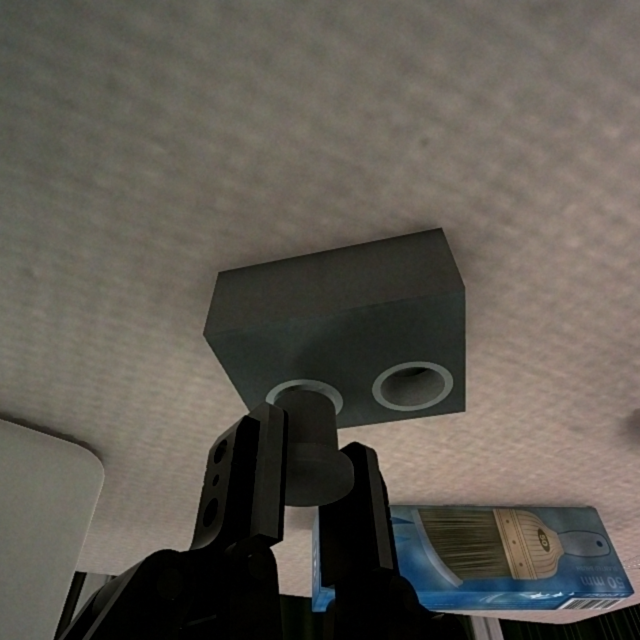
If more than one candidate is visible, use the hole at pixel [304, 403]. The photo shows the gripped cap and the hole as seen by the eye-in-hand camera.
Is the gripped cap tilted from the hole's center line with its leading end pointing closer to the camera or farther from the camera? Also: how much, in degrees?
0°
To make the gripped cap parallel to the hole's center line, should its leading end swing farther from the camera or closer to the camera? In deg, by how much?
0°
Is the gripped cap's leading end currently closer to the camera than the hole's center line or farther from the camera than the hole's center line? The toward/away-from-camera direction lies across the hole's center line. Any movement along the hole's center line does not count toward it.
closer
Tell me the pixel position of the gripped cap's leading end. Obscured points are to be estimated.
(303, 407)
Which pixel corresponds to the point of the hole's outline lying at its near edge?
(304, 384)
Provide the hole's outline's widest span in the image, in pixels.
62
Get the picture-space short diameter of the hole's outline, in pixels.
36
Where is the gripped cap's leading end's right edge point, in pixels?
(335, 407)
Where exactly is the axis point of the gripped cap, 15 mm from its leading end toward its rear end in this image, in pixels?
(303, 447)
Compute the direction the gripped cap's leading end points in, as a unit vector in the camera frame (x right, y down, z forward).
[-0.01, -0.69, 0.72]
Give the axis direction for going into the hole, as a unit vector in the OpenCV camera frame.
[-0.01, -0.69, 0.72]
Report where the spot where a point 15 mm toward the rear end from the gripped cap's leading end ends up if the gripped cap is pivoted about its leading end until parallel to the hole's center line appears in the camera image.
(303, 447)
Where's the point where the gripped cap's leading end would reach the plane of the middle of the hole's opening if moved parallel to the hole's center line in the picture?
(304, 377)
